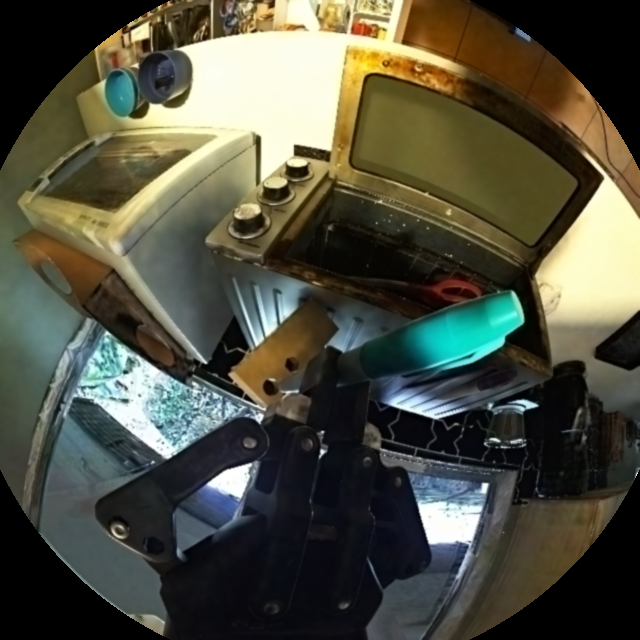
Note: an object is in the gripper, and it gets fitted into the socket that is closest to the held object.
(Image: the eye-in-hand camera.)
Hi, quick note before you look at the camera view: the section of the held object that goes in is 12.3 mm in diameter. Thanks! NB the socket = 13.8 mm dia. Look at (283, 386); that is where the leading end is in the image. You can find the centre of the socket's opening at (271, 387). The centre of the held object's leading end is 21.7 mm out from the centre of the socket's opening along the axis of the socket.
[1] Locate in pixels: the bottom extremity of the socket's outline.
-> (272, 395)
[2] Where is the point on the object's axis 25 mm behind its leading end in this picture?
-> (297, 382)
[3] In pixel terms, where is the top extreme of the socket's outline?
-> (270, 378)
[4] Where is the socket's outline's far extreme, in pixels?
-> (279, 386)
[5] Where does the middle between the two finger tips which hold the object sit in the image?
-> (338, 363)
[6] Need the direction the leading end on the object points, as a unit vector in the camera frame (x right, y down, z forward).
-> [-0.48, 0.33, 0.81]
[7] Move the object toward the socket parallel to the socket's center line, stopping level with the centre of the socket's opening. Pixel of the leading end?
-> (273, 387)
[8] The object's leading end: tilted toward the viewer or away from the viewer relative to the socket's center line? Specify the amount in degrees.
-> Away, 1°
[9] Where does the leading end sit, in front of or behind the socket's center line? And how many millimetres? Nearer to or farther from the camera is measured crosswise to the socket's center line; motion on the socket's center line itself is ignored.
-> Behind, 2.0 mm
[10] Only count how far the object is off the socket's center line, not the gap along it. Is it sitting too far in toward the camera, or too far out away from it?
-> Too far out away from it
